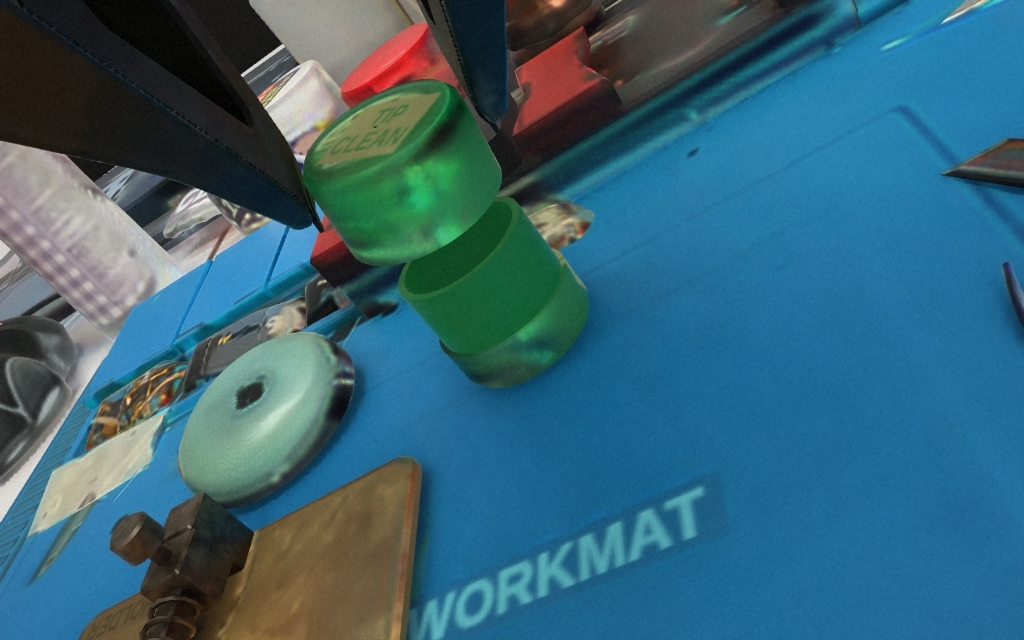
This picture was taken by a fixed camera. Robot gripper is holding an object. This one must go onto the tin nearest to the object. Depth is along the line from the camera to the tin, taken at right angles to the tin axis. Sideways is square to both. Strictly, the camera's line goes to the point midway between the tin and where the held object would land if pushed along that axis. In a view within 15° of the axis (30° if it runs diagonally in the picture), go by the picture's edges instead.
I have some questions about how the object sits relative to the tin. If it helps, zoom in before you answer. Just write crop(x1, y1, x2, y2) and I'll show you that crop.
crop(310, 20, 630, 340)
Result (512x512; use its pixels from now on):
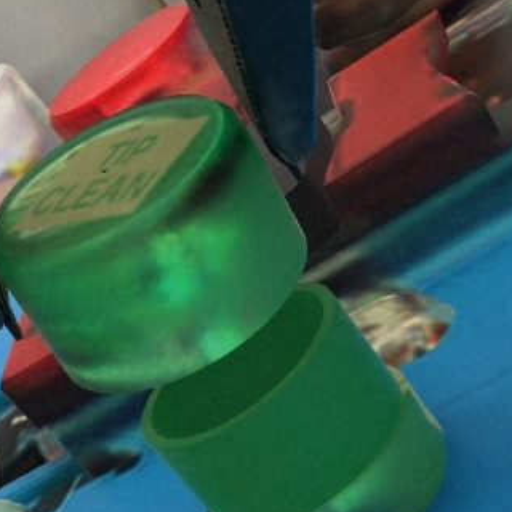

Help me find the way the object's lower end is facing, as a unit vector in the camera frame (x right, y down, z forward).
[0.41, 0.69, 0.60]

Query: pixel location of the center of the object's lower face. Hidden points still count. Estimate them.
(182, 298)

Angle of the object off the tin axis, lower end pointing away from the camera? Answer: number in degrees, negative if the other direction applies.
+8

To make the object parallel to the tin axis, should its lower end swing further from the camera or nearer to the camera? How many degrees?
8° nearer

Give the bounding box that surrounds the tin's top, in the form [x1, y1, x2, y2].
[140, 281, 334, 448]

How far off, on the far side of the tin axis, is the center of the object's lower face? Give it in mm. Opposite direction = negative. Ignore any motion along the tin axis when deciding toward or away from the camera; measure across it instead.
+2

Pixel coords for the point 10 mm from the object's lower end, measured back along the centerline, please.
(137, 225)

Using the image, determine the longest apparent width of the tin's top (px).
238

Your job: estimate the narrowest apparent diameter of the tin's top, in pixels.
93

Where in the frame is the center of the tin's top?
(235, 362)

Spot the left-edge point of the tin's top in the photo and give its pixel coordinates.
(142, 438)

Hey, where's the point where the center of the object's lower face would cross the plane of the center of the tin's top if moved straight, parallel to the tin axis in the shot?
(230, 357)

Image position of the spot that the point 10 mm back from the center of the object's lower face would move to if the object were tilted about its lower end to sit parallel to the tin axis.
(125, 228)

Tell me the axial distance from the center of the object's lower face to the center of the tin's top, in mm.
9

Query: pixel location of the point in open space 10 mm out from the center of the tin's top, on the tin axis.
(180, 295)

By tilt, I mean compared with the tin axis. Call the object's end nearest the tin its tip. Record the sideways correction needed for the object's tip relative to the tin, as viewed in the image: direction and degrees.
Right, 7°

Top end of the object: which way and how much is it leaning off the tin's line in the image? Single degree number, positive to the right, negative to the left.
7°

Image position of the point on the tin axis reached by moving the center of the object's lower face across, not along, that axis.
(187, 303)

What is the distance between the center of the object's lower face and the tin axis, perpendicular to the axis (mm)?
2
